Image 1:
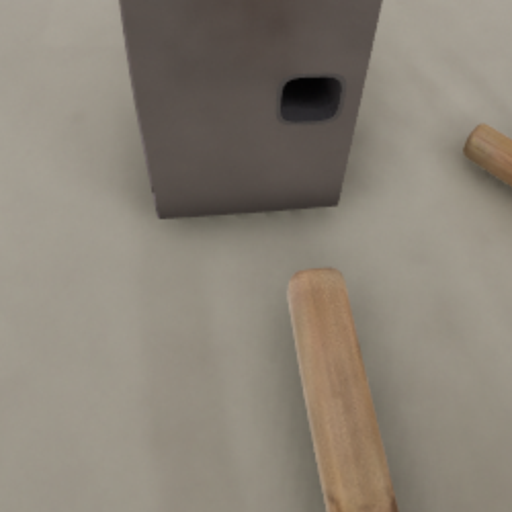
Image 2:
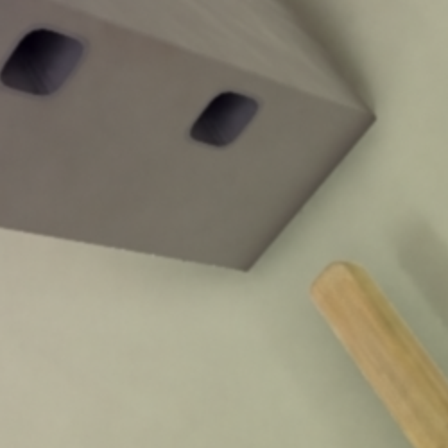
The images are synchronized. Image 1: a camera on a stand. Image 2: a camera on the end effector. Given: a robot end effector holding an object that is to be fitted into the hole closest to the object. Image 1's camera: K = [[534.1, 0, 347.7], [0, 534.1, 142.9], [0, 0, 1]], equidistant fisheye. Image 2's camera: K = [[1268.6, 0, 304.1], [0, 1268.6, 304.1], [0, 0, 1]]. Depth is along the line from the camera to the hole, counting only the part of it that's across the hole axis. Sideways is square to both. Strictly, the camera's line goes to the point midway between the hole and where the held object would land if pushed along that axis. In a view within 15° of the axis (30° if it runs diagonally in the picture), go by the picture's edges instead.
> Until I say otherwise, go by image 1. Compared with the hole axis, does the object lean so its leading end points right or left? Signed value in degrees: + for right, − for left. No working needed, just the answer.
1

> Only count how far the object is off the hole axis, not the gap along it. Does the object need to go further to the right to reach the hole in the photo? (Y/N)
Y

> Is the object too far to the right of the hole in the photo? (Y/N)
N

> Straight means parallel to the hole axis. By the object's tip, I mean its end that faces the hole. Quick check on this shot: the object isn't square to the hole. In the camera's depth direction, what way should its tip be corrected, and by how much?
Away from the camera, 2°

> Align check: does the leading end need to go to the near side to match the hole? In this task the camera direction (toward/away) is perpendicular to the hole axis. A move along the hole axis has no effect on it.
Yes

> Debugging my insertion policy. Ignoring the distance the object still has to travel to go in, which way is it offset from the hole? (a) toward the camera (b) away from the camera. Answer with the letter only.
b
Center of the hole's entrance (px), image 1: [310, 100]
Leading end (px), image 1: [313, 276]
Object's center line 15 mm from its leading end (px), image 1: [334, 384]
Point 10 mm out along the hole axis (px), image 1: [322, 147]
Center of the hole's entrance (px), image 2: [224, 119]
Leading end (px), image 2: [331, 274]
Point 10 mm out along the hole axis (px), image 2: [257, 166]
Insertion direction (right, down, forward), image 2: [-0.49, -0.72, 0.49]
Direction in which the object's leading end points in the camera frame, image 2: [-0.51, -0.73, 0.45]
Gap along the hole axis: 26.3 mm
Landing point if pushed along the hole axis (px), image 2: [243, 147]
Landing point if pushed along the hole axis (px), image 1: [285, 133]
